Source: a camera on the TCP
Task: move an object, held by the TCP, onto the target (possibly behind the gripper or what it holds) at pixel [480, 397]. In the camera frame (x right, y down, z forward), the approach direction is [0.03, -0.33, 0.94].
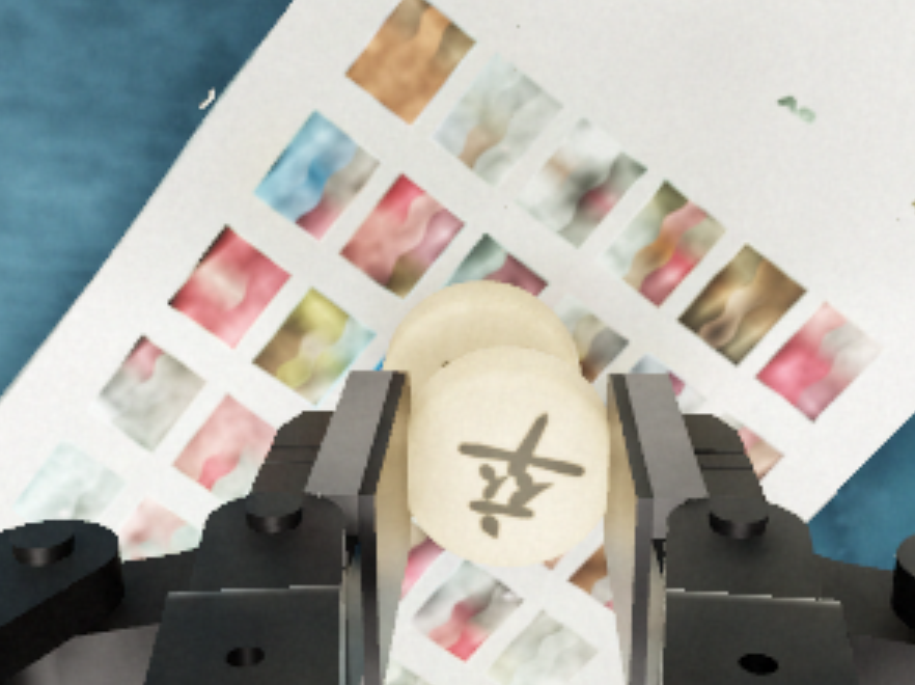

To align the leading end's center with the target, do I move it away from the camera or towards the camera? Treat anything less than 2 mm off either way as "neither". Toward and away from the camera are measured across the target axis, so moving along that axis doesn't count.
Towards
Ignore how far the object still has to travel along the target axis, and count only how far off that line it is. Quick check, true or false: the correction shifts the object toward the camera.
True
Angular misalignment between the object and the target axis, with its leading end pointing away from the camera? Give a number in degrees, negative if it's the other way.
-1
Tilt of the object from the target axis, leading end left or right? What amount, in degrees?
0 deg
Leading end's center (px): [508, 440]
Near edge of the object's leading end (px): [513, 342]
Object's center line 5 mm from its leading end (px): [507, 457]
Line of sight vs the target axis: 21 deg
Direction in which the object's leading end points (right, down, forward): [0.03, -0.34, 0.94]
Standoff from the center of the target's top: 5 mm
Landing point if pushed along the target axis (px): [508, 426]
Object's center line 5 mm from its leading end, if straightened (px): [507, 457]
